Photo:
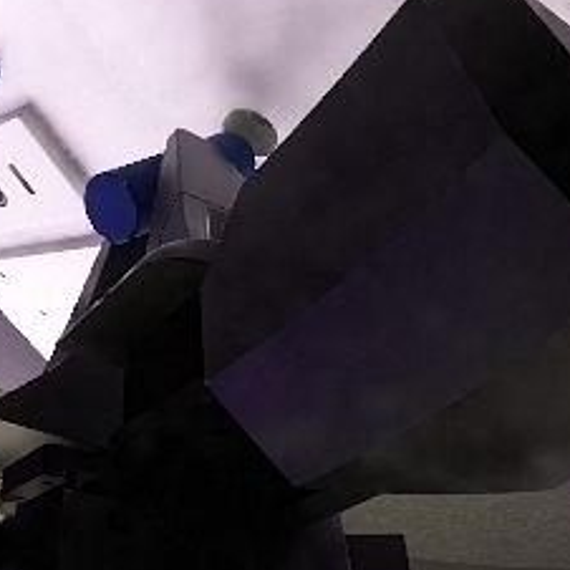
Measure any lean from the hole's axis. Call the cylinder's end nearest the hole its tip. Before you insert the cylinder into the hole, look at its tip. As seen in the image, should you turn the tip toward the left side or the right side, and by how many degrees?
The left side, 18 degrees
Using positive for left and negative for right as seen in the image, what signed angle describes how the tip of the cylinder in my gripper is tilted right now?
-18°
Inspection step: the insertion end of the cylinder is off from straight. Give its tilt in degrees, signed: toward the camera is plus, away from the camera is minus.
-18°
